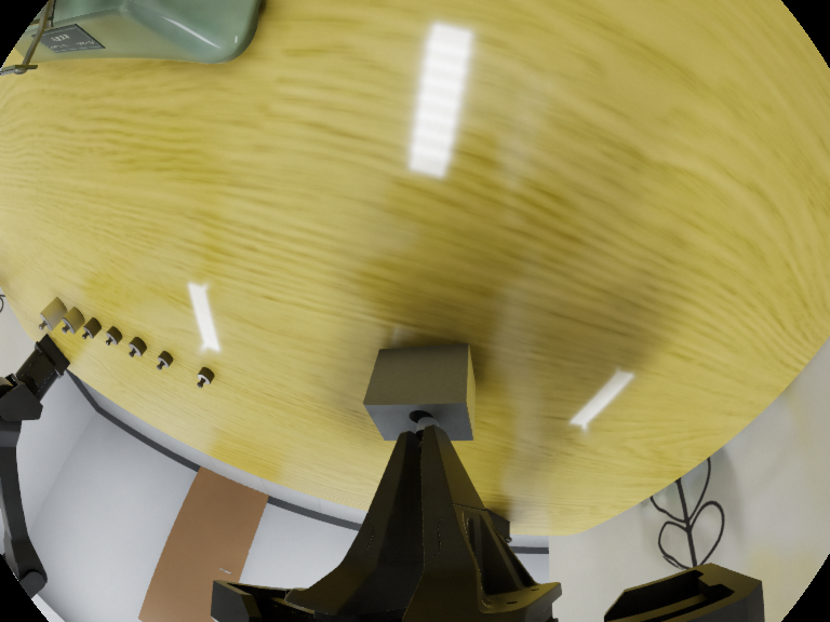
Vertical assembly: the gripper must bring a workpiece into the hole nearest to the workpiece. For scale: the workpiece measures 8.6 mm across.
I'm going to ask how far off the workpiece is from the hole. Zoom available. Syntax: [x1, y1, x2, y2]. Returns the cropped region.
[380, 350, 490, 460]
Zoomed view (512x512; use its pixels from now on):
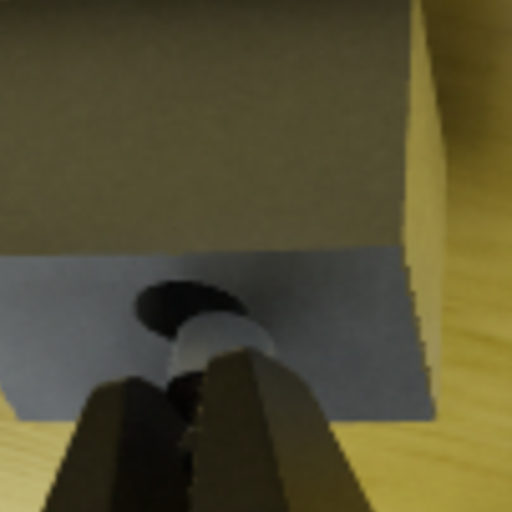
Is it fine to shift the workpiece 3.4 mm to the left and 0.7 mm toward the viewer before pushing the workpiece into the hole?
No. Swing the workpiece's rear end 3 deg to the right and 8 deg away from the viewer, pivoting on its leading end. Then make that move, and push it straight in.
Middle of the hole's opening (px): (190, 313)
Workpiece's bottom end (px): (226, 341)
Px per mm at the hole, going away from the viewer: 6.0
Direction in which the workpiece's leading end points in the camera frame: [0.18, -0.50, 0.85]
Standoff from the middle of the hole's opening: 1.9 mm
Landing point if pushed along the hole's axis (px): (229, 323)
